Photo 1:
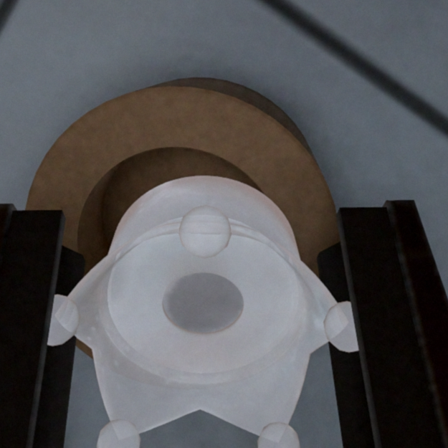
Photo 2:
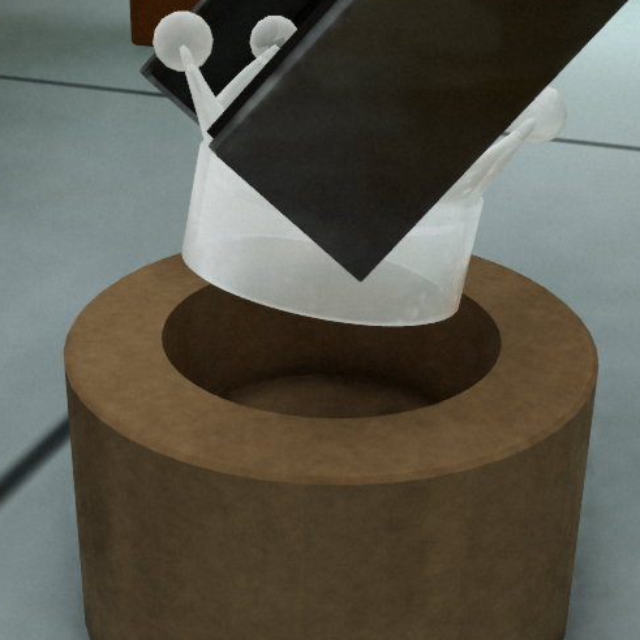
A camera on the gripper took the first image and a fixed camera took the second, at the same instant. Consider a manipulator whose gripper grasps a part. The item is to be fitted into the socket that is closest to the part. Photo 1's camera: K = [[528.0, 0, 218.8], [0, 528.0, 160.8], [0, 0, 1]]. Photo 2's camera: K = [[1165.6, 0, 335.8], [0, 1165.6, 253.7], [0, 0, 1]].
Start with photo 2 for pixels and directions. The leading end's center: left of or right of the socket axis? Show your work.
Leading end at (320, 276), socket at (331, 330)
Gap along the axis ≈ 5.0 mm
Pushed straight in, it lands at (320, 309)
Its miss has a component of 11.8 px left
Scale that way ≈ 7.3 px/mm
Offset = 11.8 / 7.3 = 1.6 mm
Answer: left
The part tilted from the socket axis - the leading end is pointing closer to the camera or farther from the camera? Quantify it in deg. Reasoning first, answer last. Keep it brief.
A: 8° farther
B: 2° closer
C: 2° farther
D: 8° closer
If it were straight, the part would be seen about 66° from end-on
It's seen about 74° from end-on
Its rear end leans 74 - 66 = 8° farther from the camera, so its leading end points closer to the camera
Answer: D
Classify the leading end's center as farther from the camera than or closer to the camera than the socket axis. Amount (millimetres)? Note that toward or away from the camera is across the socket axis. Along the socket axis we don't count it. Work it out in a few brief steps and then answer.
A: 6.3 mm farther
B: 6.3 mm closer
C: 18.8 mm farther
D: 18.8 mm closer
Photo 2: leading end at (320, 276), socket at (331, 330)
Photo 1: leading end at (204, 258), socket at (177, 248)
Let g be the gap along the axis, d the offset away from photo 2's camera, and s the offset to the right in photo 2
s ≈ -1.6 mm
In photo 2 it looks 7.3 mm out along the axis: 0.89 g + 0.45 d = 7.3
In photo 1 it looks 6.0 mm across the axis (right is positive): 0.99 d + 0.13 s = 6.0
Solving: g = 5.0 mm, d = 6.3 mm
Answer: A
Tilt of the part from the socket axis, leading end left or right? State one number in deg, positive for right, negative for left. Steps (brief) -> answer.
Leading end at (320, 276)
10 mm back along its center line: (335, 206)
If it were straight, that would be at (322, 208)
The difference has a component of 12.8 px right
At about 7.41 px/mm, that's 12.8 / 7.41 = 1.7 mm
Its rear end leans asin(1.7 / 10) = 10° that way, so its leading end points left
Answer: -10
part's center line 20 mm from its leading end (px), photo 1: (202, 323)
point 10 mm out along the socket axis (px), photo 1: (169, 266)
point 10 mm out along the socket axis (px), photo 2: (333, 262)
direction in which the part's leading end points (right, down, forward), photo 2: [-0.19, 0.95, 0.25]
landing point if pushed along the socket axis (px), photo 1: (207, 249)
